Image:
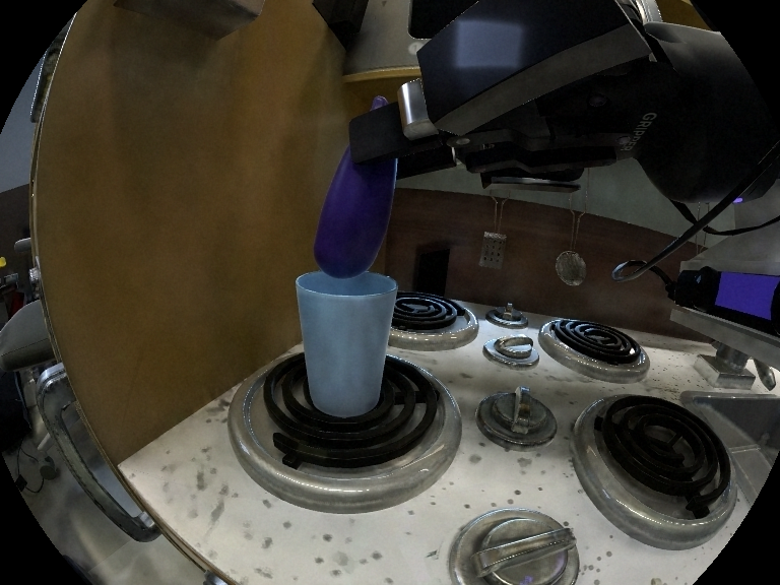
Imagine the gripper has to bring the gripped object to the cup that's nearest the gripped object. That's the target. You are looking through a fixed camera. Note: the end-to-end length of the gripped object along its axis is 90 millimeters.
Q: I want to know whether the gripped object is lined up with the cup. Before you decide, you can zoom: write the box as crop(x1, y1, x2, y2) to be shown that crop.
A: crop(260, 130, 460, 330)
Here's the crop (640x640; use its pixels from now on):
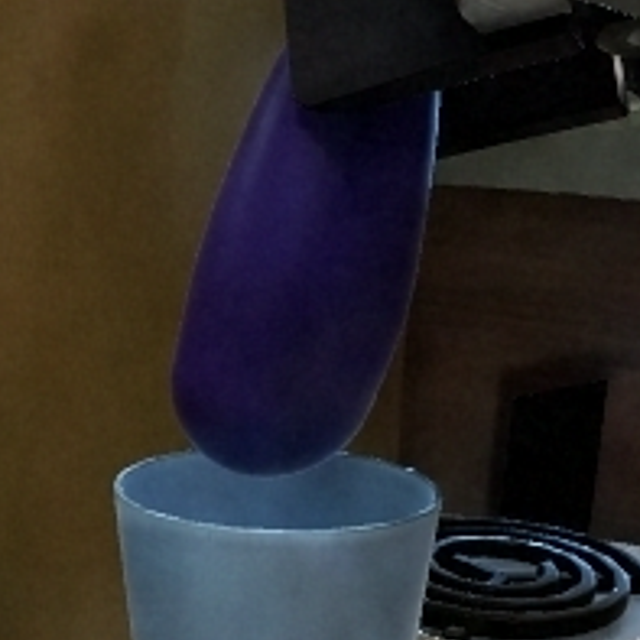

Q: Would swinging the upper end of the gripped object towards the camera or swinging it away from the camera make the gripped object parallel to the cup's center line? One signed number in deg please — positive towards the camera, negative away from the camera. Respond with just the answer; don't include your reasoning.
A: -4

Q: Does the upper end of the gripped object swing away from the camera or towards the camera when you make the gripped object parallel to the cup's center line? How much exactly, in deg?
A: Away, 4°

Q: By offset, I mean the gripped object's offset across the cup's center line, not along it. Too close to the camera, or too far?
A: Too far.

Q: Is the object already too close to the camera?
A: No

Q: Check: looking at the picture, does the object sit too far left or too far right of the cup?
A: Too far left

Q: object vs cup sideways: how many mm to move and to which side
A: 4.8 mm, right

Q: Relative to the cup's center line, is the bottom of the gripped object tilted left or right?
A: Left

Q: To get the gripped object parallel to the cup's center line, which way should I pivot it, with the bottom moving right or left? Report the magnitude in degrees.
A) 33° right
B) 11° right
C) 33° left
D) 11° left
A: B

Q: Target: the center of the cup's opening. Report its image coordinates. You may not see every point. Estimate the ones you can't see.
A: [278, 482]

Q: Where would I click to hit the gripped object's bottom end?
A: [247, 471]

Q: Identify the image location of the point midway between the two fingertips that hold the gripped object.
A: [349, 84]

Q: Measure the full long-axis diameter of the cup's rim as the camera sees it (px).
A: 315 px

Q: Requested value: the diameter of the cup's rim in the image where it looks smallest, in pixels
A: 81 px

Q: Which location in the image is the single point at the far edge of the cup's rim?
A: [277, 447]

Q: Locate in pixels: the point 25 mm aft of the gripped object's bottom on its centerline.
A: [287, 310]

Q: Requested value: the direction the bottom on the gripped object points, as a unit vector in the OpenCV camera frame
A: [-0.28, 0.91, 0.31]

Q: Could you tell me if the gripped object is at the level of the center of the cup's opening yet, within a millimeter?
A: Yes

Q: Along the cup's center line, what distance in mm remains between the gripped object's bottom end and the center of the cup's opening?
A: 0.6 mm

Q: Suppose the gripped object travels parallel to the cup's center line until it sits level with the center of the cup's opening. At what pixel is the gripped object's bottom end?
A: [247, 475]

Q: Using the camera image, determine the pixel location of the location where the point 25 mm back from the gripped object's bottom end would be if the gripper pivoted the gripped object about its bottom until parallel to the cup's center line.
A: [254, 304]
